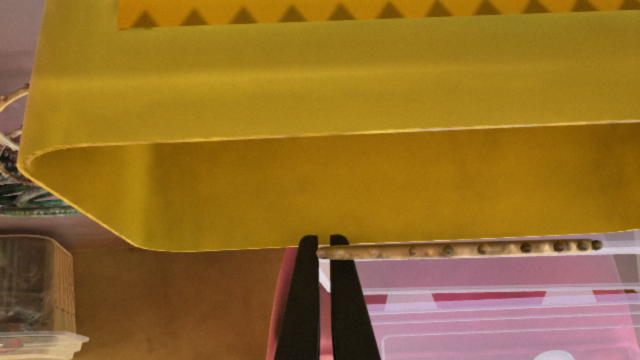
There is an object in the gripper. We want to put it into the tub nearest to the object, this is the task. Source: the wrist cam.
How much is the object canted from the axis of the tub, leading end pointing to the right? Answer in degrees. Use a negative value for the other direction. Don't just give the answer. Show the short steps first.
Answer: Leading end at (450, 242)
10 mm back along its center line: (452, 291)
If it were straight, that would be at (455, 291)
The difference has a component of 2.8 px to the left
At about 5.0 px/mm, that's 2.8 / 5.0 = 0.6 mm
Its tail end leans asin(0.6 / 10) = 3° that way, so its leading end points to the right
=> 3
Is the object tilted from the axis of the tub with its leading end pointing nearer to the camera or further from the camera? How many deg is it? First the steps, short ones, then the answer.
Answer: Leading end at (450, 242)
10 mm back along its center line: (452, 291)
If it were straight, that would be at (455, 291)
The difference has a component of 0.8 px further from the camera
At about 0.47 px/mm, that's 0.8 / 0.47 = 1.7 mm
Its tail end leans asin(1.7 / 10) = 10° that way, so its leading end points nearer to the camera
=> Nearer, 10°
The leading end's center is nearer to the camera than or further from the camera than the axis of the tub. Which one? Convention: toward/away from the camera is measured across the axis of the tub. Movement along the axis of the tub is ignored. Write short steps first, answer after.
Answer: Leading end at (450, 242), tub at (427, 201)
Gap along the axis ≈ 5.9 mm
Pushed straight in, it lands at (447, 214)
Its miss has a component of 15.2 px further from the camera
Scale that way ≈ 1.11 px/mm
Offset = 15.2 / 1.11 = 13.7 mm
=> Further
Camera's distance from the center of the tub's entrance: 12.2 cm
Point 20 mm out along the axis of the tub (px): (437, 308)
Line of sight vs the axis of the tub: 77°
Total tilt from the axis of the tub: 10°
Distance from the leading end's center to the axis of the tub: 14.2 mm
